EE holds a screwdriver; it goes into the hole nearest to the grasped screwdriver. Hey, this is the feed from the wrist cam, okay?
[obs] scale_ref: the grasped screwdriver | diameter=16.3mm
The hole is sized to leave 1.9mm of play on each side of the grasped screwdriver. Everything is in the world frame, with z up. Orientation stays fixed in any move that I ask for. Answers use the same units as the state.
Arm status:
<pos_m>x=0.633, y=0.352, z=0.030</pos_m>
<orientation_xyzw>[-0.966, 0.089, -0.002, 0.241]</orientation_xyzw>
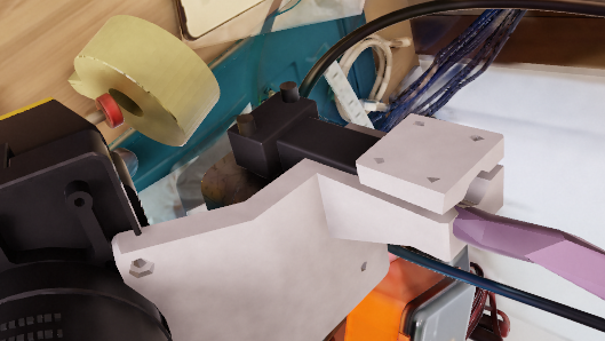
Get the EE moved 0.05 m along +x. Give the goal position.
x=0.683, y=0.352, z=0.030
